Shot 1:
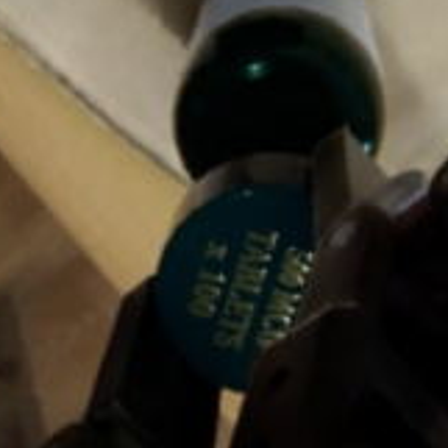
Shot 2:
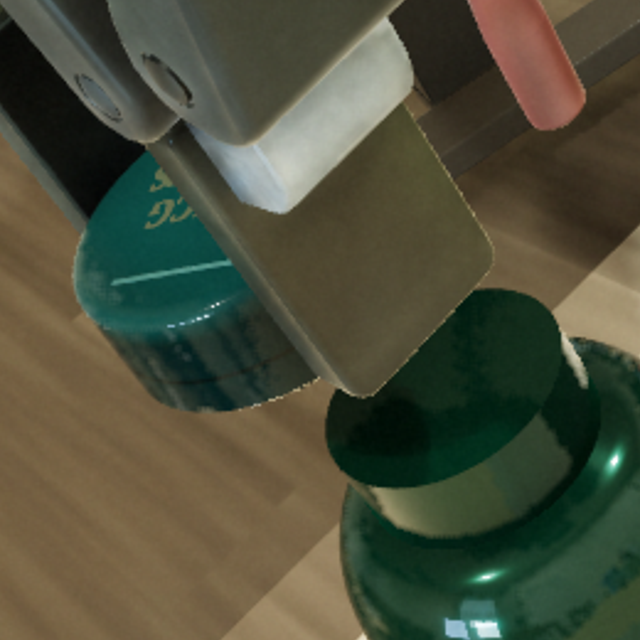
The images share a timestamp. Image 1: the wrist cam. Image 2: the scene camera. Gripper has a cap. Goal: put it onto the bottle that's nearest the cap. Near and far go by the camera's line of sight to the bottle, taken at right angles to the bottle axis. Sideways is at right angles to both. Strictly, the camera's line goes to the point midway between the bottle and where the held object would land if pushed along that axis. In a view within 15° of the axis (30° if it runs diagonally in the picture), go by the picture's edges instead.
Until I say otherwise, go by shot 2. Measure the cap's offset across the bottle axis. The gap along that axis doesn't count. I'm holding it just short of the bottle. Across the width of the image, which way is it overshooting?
To the left.

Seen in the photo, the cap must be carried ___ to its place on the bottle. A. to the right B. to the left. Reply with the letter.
A

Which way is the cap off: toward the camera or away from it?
Away from the camera, 3.4 mm.

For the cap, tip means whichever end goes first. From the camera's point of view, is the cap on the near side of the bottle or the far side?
The far side.
